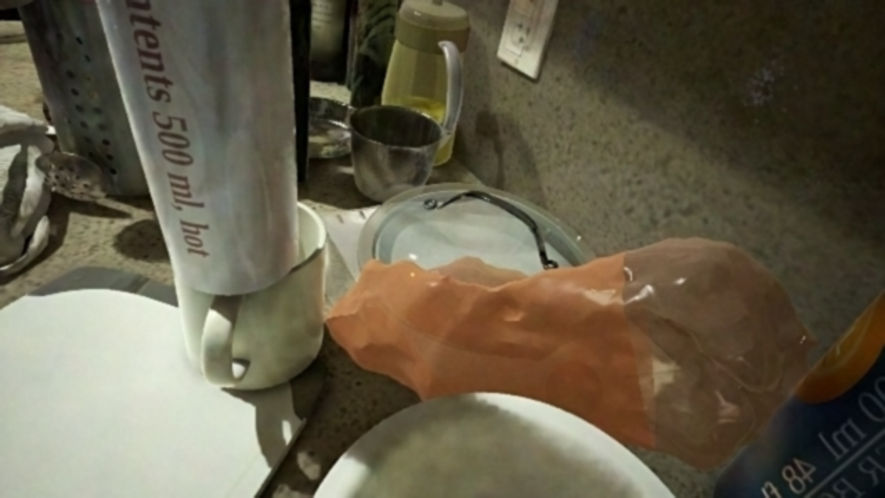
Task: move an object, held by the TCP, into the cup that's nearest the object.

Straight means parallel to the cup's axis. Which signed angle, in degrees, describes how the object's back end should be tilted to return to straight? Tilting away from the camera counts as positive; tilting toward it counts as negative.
+3°

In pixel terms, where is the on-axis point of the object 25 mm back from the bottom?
[232, 218]

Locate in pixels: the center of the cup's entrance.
[250, 232]

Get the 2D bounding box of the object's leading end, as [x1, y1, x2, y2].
[172, 216, 298, 295]

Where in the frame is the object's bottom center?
[237, 252]

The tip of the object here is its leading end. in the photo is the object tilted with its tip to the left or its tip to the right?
right

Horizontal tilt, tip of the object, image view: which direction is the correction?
Left

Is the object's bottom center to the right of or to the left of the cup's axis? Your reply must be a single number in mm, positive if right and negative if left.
-8.3

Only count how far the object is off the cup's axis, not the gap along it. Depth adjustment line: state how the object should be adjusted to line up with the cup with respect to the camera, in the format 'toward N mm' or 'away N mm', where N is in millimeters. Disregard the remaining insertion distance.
away 23.7 mm

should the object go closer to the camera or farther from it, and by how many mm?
farther from the camera, 23.7 mm

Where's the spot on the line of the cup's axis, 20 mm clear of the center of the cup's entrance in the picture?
[249, 205]

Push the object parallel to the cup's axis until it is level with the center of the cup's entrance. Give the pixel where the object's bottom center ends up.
[238, 256]

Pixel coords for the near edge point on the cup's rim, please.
[254, 276]

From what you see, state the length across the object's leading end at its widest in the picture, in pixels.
127

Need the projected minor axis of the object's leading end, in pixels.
78

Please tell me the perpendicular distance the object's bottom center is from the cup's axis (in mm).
25.1
